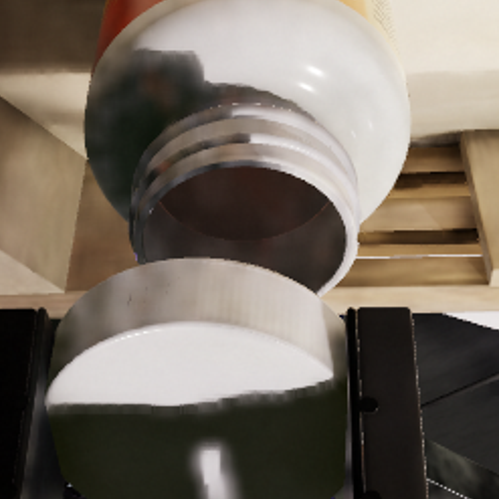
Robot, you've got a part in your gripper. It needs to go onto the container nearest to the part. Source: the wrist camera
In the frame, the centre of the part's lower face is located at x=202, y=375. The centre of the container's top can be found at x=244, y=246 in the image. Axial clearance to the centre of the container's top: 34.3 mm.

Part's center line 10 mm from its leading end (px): x=198, y=433
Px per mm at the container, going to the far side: 4.6
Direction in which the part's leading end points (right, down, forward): [0.11, -0.68, 0.73]
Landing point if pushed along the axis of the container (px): x=209, y=200
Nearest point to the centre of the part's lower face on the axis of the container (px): x=243, y=421
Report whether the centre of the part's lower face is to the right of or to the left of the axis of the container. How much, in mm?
Left, 5.4 mm
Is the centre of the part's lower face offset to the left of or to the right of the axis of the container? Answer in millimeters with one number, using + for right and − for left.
-5.4
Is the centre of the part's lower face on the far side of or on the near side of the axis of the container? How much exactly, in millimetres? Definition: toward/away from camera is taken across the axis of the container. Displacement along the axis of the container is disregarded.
Near side, 9.6 mm
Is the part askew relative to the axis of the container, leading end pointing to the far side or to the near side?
Far side
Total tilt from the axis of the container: 5°
